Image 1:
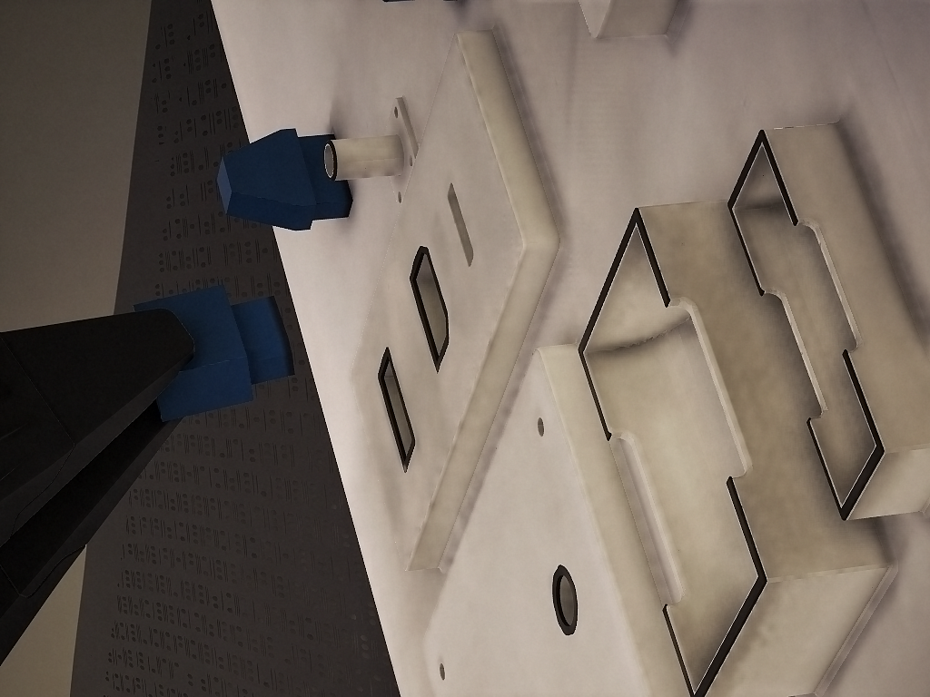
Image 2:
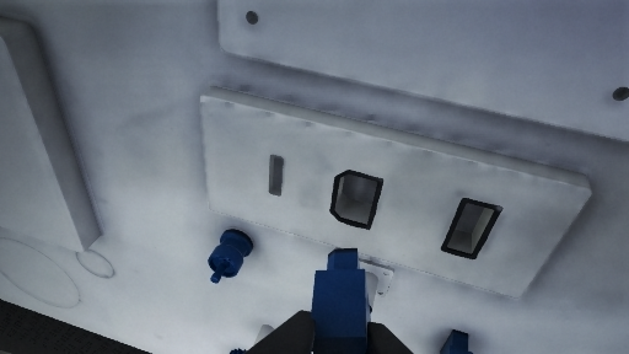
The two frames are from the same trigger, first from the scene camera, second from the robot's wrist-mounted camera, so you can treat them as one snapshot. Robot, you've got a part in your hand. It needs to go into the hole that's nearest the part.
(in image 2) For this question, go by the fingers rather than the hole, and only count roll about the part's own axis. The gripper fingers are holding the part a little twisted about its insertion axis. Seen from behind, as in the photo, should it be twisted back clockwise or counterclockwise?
Clockwise
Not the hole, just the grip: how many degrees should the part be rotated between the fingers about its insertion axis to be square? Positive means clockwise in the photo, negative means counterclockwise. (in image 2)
14.6°
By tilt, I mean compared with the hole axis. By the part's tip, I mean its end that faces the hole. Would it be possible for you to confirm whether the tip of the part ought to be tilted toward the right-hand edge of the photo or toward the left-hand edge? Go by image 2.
It ought to be tilted toward the right-hand edge.
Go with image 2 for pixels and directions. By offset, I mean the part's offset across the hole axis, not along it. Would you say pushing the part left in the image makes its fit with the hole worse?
No
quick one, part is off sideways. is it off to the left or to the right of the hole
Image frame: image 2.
to the right
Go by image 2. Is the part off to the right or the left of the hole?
It's off to the right.
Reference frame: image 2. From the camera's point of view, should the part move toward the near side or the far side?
Toward the far side.
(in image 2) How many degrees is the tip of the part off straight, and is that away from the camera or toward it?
2.0°, away from the camera
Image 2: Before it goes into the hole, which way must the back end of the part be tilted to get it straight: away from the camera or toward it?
The back end must be tilted 2.0° away from the camera.
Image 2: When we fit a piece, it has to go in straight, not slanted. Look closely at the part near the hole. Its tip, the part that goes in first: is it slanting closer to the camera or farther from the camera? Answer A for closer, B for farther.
B
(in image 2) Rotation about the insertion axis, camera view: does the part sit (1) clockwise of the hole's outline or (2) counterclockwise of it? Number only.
2
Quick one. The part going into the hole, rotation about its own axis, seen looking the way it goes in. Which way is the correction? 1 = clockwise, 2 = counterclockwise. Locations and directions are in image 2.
1
